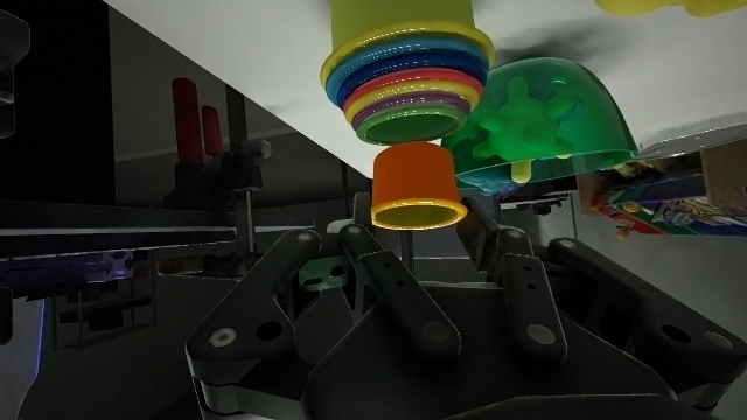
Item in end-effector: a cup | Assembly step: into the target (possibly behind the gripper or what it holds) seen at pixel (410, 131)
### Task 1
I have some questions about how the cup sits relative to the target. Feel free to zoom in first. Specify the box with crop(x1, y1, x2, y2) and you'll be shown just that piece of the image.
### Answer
crop(330, 70, 480, 220)
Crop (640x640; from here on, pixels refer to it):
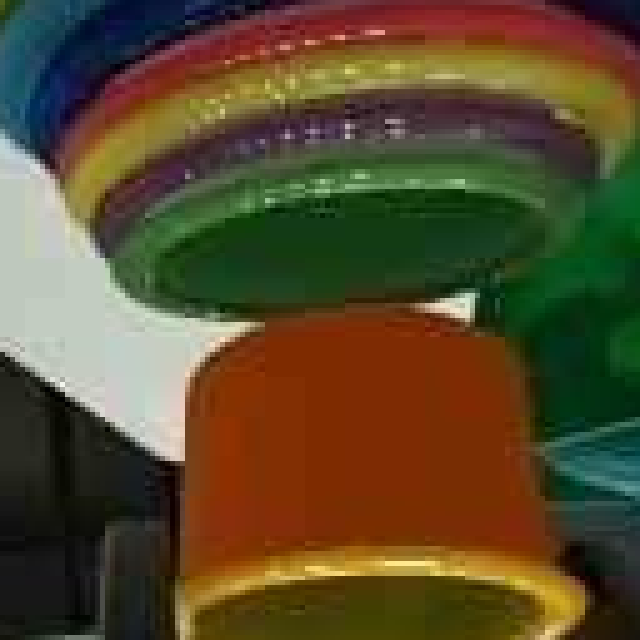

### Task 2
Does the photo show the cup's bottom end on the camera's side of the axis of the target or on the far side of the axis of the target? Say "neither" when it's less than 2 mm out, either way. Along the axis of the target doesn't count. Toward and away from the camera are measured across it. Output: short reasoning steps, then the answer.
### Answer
Leading end at [351, 375], target at [345, 262]
Gap along the axis ≈ 10.8 mm
Pushed straight in, it lands at [343, 292]
Its miss has a component of 28.9 px away from the camera
Scale that way ≈ 2.3 px/mm
Offset = 28.9 / 2.3 = 12.6 mm
=> far side

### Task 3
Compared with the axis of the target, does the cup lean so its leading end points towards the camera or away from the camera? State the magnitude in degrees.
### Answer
14° away

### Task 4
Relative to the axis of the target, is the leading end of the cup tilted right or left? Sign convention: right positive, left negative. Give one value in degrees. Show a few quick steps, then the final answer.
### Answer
Leading end at [351, 375]
30 mm back along its center line: [362, 600]
If it were straight, that would be at [375, 609]
The difference has a component of 11.7 px left
At about 8.25 px/mm, that's 11.7 / 8.25 = 1.4 mm
Its tail end leans asin(1.4 / 30) = 3° that way, so its leading end points right
=> 3

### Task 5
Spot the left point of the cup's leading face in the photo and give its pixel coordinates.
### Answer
[195, 387]

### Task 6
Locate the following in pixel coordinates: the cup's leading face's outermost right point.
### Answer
[513, 362]

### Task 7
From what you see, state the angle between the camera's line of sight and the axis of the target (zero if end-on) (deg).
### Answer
73

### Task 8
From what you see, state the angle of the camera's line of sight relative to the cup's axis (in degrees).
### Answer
64

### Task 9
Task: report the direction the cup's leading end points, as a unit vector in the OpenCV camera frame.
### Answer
[-0.01, -0.95, 0.30]
